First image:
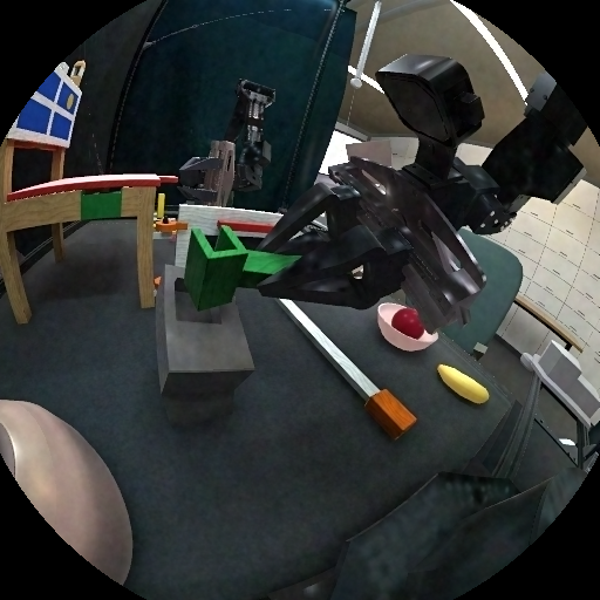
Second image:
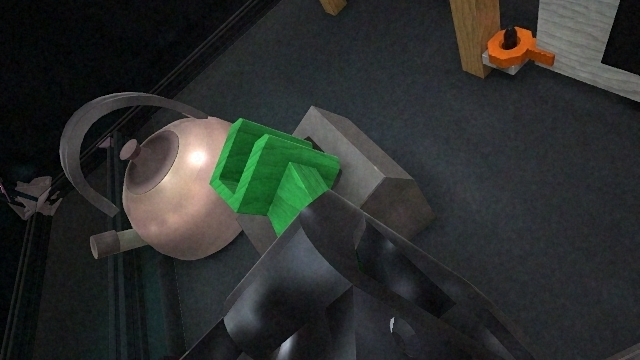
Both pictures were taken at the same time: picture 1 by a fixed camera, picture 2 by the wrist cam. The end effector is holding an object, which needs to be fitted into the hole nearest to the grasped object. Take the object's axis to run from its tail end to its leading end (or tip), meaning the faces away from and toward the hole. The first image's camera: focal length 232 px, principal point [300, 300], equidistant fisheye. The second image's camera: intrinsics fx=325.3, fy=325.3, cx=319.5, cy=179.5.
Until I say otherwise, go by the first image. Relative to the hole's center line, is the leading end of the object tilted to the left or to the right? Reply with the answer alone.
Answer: Right

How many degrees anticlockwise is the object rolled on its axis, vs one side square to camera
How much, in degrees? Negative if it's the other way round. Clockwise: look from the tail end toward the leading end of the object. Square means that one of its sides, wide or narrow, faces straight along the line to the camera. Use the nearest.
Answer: 32

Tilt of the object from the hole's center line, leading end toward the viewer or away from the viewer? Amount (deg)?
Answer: 5° away

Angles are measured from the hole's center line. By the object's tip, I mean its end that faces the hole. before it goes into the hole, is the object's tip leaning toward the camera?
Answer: no

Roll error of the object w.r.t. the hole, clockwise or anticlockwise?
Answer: Anticlockwise

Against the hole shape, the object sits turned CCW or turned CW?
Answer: CCW

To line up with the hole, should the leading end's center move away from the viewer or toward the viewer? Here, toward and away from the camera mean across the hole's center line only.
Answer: Toward

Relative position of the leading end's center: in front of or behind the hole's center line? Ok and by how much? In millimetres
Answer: 7.2 mm behind
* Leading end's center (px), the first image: [205, 290]
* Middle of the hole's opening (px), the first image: [196, 299]
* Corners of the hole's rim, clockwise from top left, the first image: [174, 276], [214, 283], [222, 324], [176, 320]
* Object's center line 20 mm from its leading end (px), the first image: [211, 266]
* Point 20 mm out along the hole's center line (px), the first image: [207, 277]
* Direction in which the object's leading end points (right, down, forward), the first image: [-0.42, 0.64, 0.64]
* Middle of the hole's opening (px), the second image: [304, 181]
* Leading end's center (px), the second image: [313, 180]
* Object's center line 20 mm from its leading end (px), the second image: [278, 172]
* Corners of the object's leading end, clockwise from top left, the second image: [309, 141], [343, 160], [316, 221], [286, 196]
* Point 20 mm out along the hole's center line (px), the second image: [275, 179]
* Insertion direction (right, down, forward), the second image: [0.57, 0.03, 0.82]
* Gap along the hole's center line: 3.9 mm
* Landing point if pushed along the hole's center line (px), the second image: [318, 180]
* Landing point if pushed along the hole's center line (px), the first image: [204, 294]
